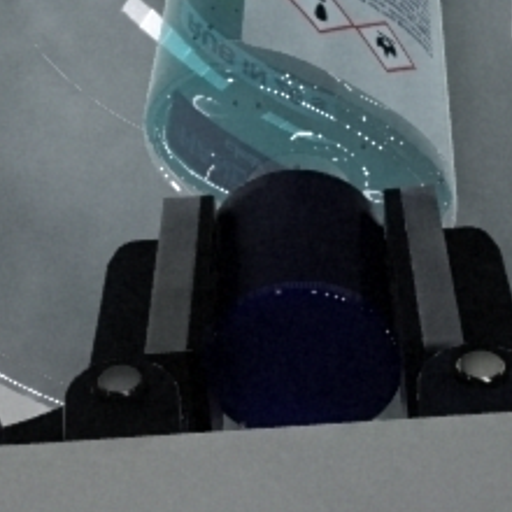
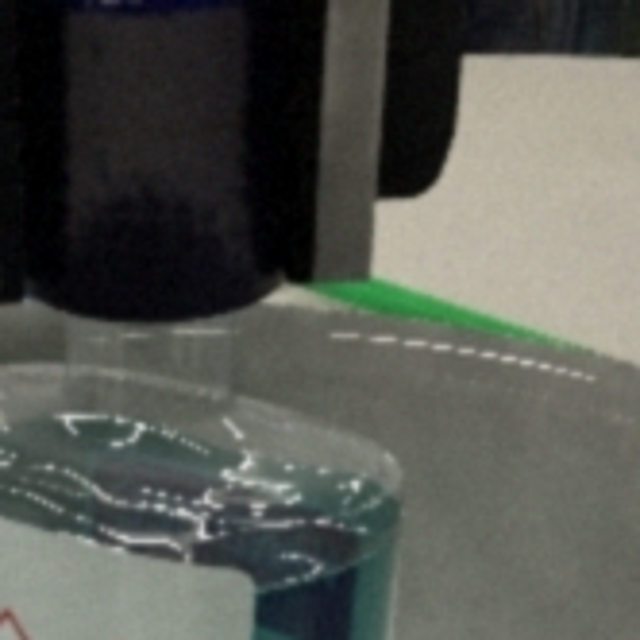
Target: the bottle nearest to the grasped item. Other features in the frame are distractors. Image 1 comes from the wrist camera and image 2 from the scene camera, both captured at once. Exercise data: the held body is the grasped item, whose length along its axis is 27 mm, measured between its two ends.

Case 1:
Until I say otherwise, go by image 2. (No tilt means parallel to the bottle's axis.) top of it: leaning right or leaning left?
left

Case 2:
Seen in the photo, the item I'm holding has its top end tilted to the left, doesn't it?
Yes

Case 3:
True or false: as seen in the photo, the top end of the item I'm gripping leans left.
True

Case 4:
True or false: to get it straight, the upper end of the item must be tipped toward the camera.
False

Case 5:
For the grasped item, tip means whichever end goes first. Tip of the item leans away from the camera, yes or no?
Yes

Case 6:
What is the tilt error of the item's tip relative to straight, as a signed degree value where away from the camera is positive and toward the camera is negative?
+6°

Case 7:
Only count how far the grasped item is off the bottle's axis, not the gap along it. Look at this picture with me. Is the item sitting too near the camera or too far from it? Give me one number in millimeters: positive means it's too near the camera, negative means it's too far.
+1.8 mm
